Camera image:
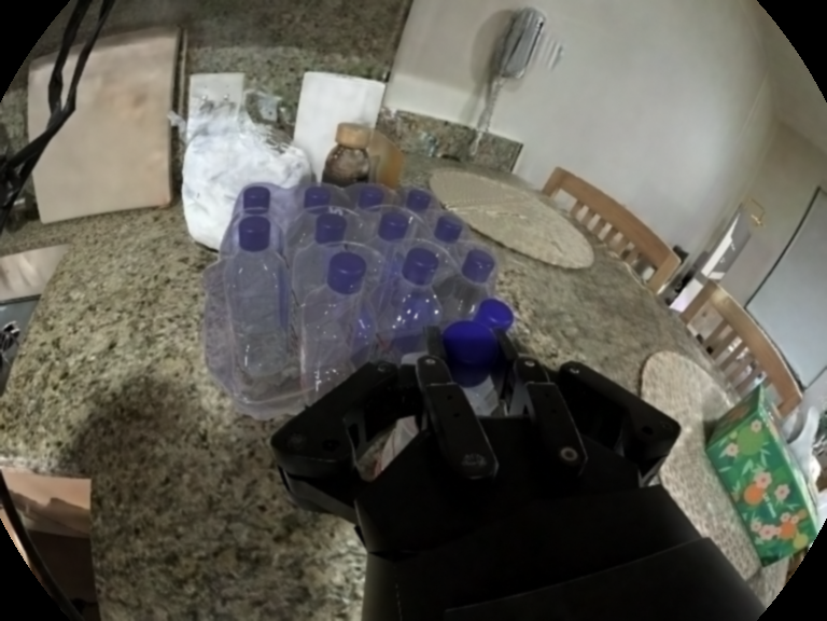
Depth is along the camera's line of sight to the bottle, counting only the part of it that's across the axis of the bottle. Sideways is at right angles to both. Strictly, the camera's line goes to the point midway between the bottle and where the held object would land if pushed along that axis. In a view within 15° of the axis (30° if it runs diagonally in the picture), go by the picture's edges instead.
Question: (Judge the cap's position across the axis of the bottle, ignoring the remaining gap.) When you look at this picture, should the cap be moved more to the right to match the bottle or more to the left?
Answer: right
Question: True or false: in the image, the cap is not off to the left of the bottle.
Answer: False
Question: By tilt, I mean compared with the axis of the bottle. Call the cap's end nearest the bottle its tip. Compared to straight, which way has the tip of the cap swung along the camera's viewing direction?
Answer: Away from the camera
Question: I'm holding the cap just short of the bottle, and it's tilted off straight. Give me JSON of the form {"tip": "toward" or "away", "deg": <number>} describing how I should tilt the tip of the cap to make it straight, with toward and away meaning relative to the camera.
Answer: {"tip": "toward", "deg": 10}
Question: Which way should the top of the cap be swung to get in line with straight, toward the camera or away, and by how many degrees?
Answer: Away from the camera, 10°
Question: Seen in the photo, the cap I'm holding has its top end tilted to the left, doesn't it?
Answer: Yes
